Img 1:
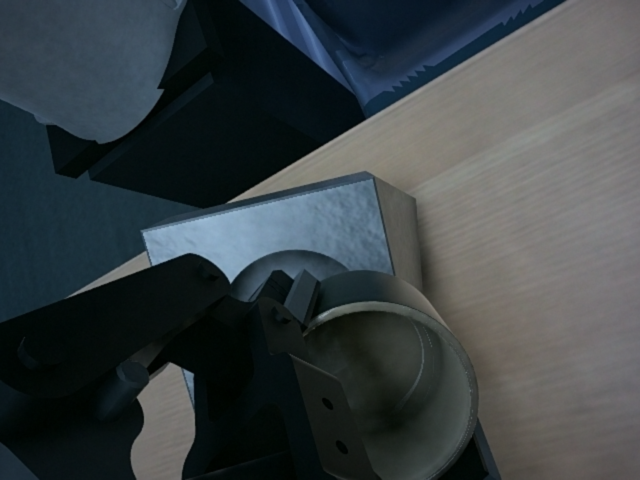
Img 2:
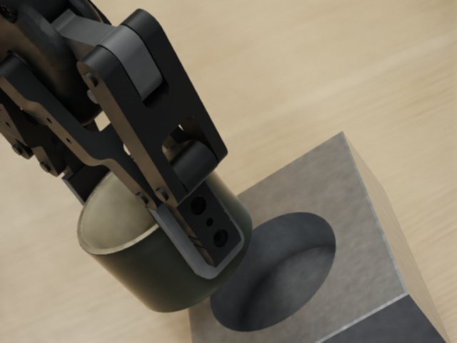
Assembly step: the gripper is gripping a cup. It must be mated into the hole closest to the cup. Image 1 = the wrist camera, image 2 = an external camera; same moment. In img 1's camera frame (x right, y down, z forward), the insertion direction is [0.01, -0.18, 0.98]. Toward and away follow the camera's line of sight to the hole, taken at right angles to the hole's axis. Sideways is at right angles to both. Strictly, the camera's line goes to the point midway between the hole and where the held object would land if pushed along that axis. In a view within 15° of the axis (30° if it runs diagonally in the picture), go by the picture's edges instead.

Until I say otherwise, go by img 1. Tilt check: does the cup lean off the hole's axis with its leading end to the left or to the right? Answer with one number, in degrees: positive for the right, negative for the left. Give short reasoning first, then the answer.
Leading end at (361,349)
30 mm back along its center line: (368,390)
If it were straight, that would be at (369,390)
The difference has a component of 0.3 px to the left
At about 3.59 px/mm, that's 0.3 / 3.59 = 0.1 mm
Its back end leans asin(0.1 / 30) = 0° that way
=> 0
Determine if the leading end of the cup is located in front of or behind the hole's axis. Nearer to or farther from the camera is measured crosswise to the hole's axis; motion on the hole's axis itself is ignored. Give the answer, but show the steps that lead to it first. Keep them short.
Img 1: leading end at (361,349), hole at (296,325)
Img 2: leading end at (194,255), hole at (271,269)
Let g be the gap along the axis, d the offset away from img 1's camera, and s the offset to the right in img 1
s ≈ 22.9 mm
In img 1 it looks 4.3 mm out along the axis: 0.34 g + 0.93 d - 0.16 s = 4.3
In img 2 it looks 23.9 mm out along the axis: 0.79 g + 0.53 d + 0.31 s = 23.9
Solving: g = 20.6 mm, d = 1.0 mm
=> Behind
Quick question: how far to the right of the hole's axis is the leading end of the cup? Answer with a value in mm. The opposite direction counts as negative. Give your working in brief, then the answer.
Leading end at (361,349), hole at (296,325)
Gap along the axis ≈ 20.3 mm
Pushed straight in, it lands at (358,328)
Its miss has a component of 61.3 px to the right
Scale that way ≈ 2.68 px/mm
Offset = 61.3 / 2.68 = 22.9 mm
=> 22.9
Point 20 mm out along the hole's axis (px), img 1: (293,345)
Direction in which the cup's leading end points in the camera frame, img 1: [0.01, -0.17, 0.98]
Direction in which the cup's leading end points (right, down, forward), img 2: [0.55, 0.65, 0.53]
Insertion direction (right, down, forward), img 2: [0.55, 0.65, 0.52]
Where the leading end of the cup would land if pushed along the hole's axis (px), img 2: (223,286)
